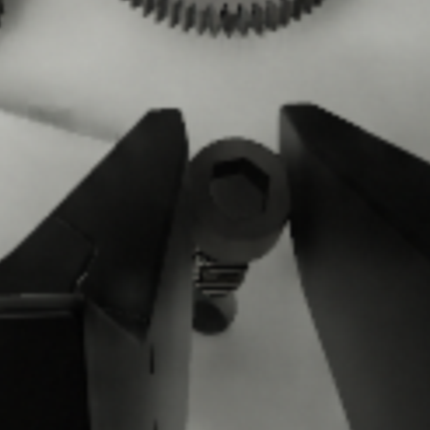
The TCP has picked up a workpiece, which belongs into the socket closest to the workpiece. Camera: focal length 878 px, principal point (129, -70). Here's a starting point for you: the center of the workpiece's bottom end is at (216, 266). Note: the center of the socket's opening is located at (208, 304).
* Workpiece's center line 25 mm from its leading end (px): (236, 197)
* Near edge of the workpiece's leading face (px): (209, 295)
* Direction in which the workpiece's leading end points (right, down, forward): [-0.01, 0.63, 0.78]
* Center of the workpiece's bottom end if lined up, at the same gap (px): (221, 256)
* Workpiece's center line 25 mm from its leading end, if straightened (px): (234, 195)
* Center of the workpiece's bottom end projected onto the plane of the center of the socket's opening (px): (205, 313)

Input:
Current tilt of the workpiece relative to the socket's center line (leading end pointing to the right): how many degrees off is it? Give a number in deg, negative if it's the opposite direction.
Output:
0

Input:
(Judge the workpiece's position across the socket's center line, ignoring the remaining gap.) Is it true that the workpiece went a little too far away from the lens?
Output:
No
